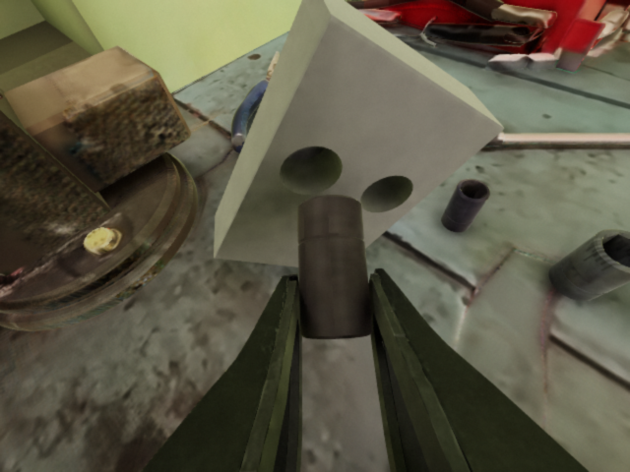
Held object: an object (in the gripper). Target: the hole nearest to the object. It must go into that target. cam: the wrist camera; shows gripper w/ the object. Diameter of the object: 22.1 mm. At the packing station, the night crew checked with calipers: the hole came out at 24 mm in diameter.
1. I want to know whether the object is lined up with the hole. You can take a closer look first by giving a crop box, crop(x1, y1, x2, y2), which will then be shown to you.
crop(170, 90, 480, 400)
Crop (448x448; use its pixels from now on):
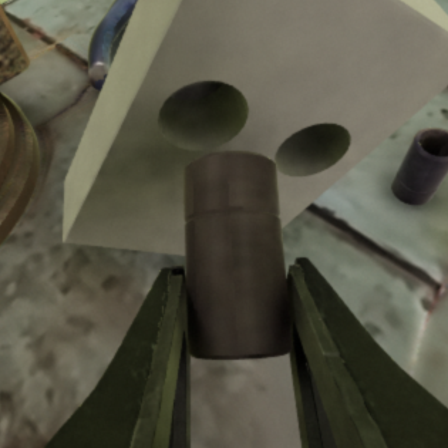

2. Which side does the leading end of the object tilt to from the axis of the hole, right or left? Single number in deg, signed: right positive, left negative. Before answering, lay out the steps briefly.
Leading end at [229, 167]
30 mm back along its center line: [236, 294]
If it were straight, that would be at [259, 281]
The difference has a component of 25.3 px left
At about 4.77 px/mm, that's 25.3 / 4.77 = 5.3 mm
Its back end leans asin(5.3 / 30) = 10° that way, so its leading end points right
=> 10

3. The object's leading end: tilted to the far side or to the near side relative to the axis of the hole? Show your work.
If it were straight, the object would be seen about 51° from end-on
It's seen about 70° from end-on
Its back end leans 70 - 51 = 19° to the far side, so its leading end points to the near side
=> near side

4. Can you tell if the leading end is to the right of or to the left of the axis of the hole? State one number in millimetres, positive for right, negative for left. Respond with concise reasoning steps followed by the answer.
Leading end at [229, 167], hole at [203, 118]
Gap along the axis ≈ 17.7 mm
Pushed straight in, it lands at [215, 116]
Its miss has a component of 12.5 px right
Scale that way ≈ 3.8 px/mm
Offset = 12.5 / 3.8 = 3.3 mm
=> 3.3
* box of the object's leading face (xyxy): [182, 148, 276, 181]
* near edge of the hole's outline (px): [194, 82]
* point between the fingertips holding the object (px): [235, 281]
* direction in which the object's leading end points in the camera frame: [-0.04, -0.97, 0.25]
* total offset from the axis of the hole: 3.3 mm
